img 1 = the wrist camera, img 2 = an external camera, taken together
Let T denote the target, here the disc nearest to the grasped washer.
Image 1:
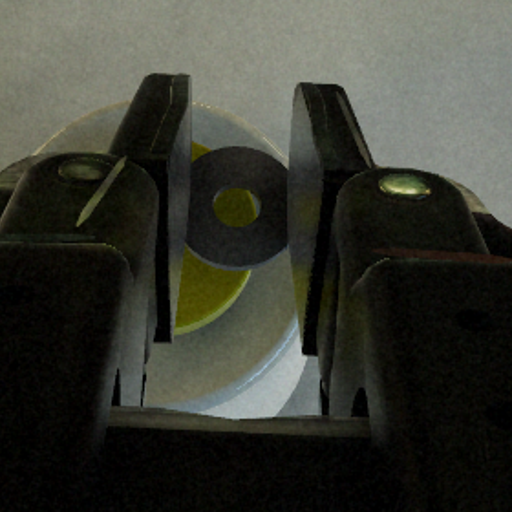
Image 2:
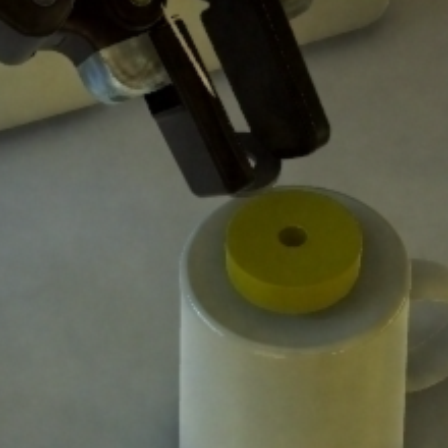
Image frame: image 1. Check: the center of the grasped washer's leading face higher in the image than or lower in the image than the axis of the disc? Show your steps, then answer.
Bottom at x=236, y=209, disc at x=158, y=229
Gap along the axis ≈ 30.2 mm
Pushed straight on, it lands at x=231, y=252
Its miss has a component of 21.9 px down in the image
Scale that way ≈ 5.4 px/mm
Offset = 21.9 / 5.4 = 4.1 mm
Final answer: lower

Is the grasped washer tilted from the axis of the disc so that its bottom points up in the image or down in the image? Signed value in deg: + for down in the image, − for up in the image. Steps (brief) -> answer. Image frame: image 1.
Bottom at x=236, y=209
10 mm back along its center line: x=239, y=182
If it were straight, that would be at x=238, y=191
The difference has a component of 8.7 px up in the image
At about 6.99 px/mm, that's 8.7 / 6.99 = 1.2 mm
Its tail end leans asin(1.2 / 10) = 7° that way, so its bottom points down in the image
Final answer: +7

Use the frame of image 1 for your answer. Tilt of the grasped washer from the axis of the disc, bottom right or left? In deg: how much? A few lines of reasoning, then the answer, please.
Bottom at x=236, y=209
10 mm back along its center line: x=239, y=182
If it were straight, that would be at x=238, y=191
The difference has a component of 0.4 px right
At about 7.27 px/mm, that's 0.4 / 7.27 = 0.1 mm
Its tail end leans asin(0.1 / 10) = 1° that way, so its bottom points left
Final answer: left, 1°

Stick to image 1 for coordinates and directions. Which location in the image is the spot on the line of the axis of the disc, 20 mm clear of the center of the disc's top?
x=151, y=200

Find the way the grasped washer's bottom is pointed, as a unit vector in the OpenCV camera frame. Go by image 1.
[-0.07, 0.43, 0.90]

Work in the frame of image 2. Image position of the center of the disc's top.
x=292, y=235

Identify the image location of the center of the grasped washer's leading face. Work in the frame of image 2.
x=240, y=166

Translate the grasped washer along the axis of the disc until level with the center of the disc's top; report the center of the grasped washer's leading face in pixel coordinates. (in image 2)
x=244, y=251
